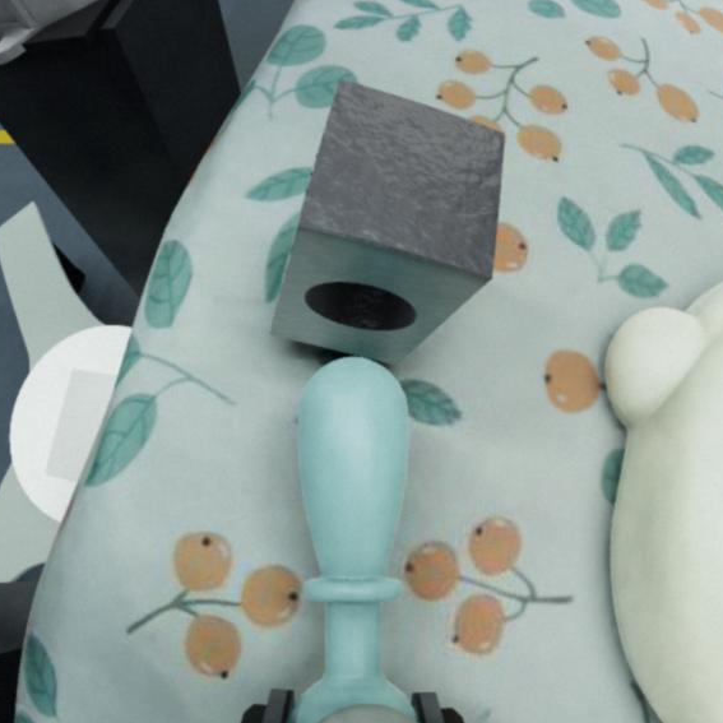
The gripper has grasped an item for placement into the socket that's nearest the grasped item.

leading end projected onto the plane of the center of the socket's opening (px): (361, 319)
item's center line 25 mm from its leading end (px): (353, 441)
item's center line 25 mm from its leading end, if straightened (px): (337, 440)

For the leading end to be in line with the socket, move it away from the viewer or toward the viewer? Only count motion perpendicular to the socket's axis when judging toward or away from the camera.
toward
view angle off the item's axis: 70.6°
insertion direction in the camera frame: [0.18, -0.98, 0.13]
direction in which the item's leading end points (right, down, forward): [0.01, -0.99, 0.13]
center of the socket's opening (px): (360, 307)

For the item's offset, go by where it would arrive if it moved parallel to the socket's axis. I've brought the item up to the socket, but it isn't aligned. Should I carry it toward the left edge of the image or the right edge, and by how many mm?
The left edge, 0.9 mm

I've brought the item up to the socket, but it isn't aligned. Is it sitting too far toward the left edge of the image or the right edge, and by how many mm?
The right edge, 0.9 mm
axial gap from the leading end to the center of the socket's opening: 13.1 mm

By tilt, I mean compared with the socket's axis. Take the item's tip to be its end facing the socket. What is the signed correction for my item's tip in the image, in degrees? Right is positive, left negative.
10.0°
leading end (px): (353, 359)
